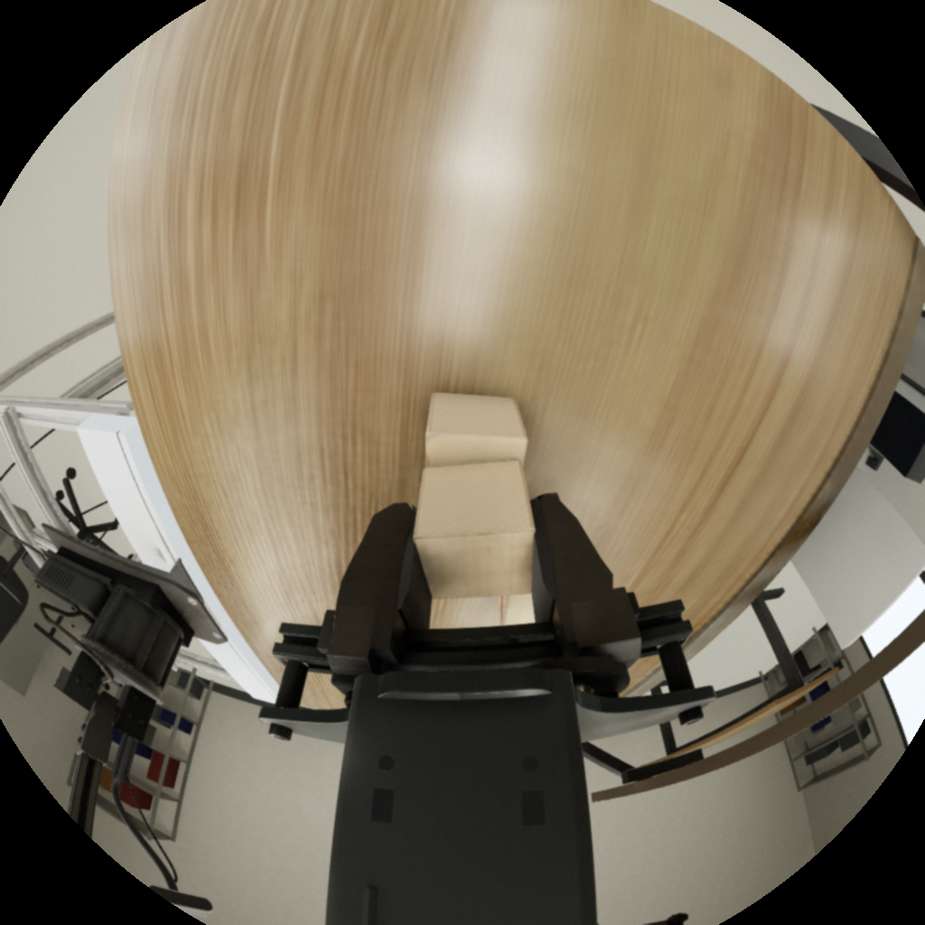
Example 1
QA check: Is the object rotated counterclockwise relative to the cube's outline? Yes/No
Yes

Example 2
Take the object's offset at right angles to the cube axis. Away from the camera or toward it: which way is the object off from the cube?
away

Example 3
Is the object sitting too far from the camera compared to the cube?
Yes
